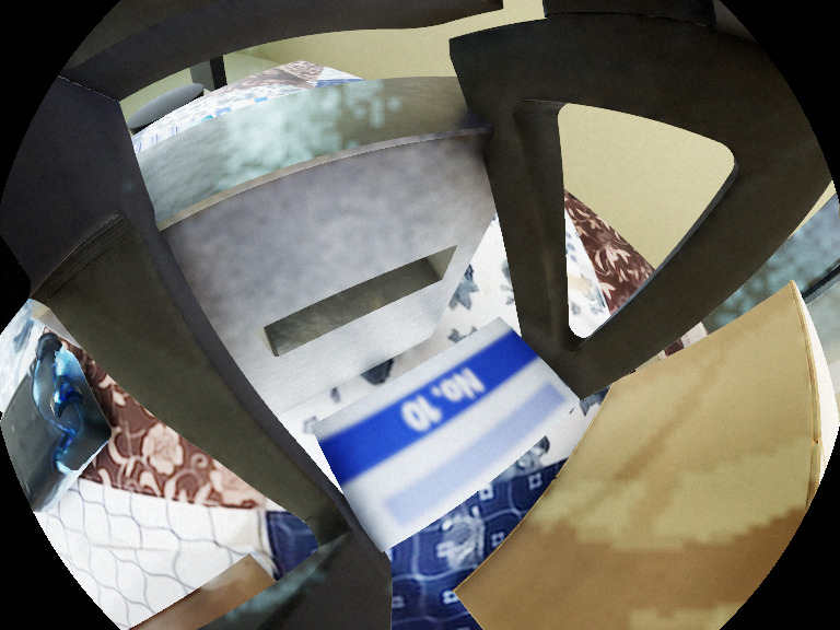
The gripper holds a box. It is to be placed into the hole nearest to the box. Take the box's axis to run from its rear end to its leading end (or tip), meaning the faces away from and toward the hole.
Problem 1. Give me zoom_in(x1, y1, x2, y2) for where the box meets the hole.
zoom_in(100, 100, 580, 580)
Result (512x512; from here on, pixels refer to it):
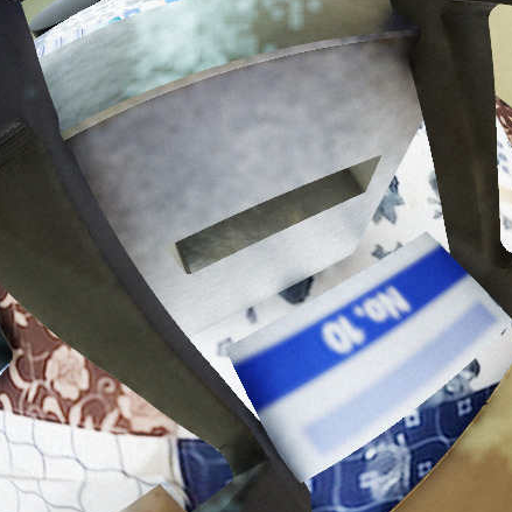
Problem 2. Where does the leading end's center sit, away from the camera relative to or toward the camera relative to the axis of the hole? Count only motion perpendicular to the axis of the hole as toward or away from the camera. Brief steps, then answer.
Leading end at (334, 297), hole at (282, 214)
Gap along the axis ≈ 23.9 mm
Pushed straight in, it lands at (281, 208)
Its miss has a component of 4.9 px toward the camera
Scale that way ≈ 1.82 px/mm
Offset = 4.9 / 1.82 = 2.7 mm
Answer: toward
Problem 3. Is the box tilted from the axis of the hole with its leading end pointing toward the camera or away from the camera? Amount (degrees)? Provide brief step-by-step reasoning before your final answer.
Leading end at (334, 297)
20 mm back along its center line: (391, 374)
If it were straight, that would be at (385, 377)
The difference has a component of 2.9 px toward the camera
At about 0.79 px/mm, that's 2.9 / 0.79 = 3.7 mm
Its rear end leans asin(3.7 / 20) = 11° that way, so its leading end points away from the camera
Answer: away, 11°
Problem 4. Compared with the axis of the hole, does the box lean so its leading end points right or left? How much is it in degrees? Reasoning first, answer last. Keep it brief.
Leading end at (334, 297)
20 mm back along its center line: (391, 374)
If it were straight, that would be at (385, 377)
The difference has a component of 5.9 px right
At about 4.99 px/mm, that's 5.9 / 4.99 = 1.2 mm
Its rear end leans asin(1.2 / 20) = 3° that way, so its leading end points left
Answer: left, 3°
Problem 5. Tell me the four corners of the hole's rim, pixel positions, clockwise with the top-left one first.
(164, 247), (382, 153), (365, 192), (187, 275)
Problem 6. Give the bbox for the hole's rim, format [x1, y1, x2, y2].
[164, 153, 382, 275]
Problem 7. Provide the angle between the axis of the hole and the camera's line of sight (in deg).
65°
